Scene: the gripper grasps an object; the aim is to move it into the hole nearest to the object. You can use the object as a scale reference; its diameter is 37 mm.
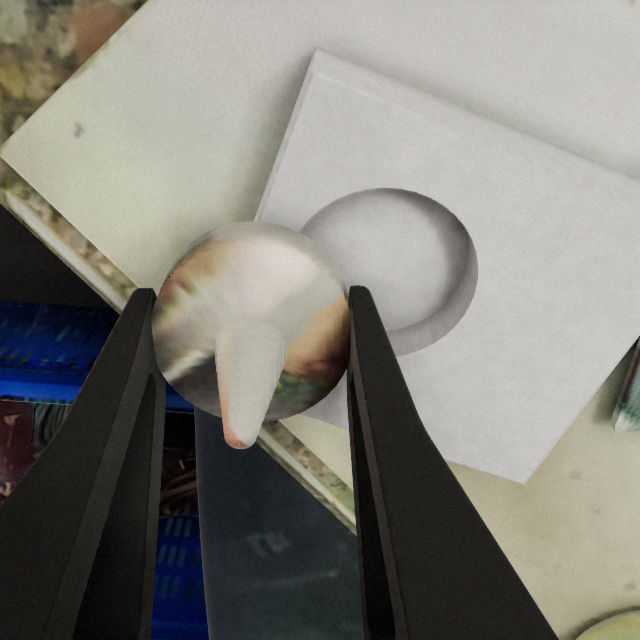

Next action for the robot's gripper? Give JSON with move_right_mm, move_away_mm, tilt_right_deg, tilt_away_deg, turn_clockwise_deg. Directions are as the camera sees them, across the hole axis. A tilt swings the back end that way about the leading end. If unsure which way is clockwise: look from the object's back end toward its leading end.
{"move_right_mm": 24.6, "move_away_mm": -6.2, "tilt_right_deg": -3, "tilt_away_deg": 4, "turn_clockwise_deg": 0}
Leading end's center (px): (256, 308)
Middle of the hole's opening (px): (381, 279)
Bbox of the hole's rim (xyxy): [285, 188, 478, 358]
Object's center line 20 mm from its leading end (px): (249, 361)
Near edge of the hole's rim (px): (391, 187)
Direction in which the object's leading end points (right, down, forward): [-0.03, -0.47, 0.88]
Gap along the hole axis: 3.9 mm
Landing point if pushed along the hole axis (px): (258, 298)
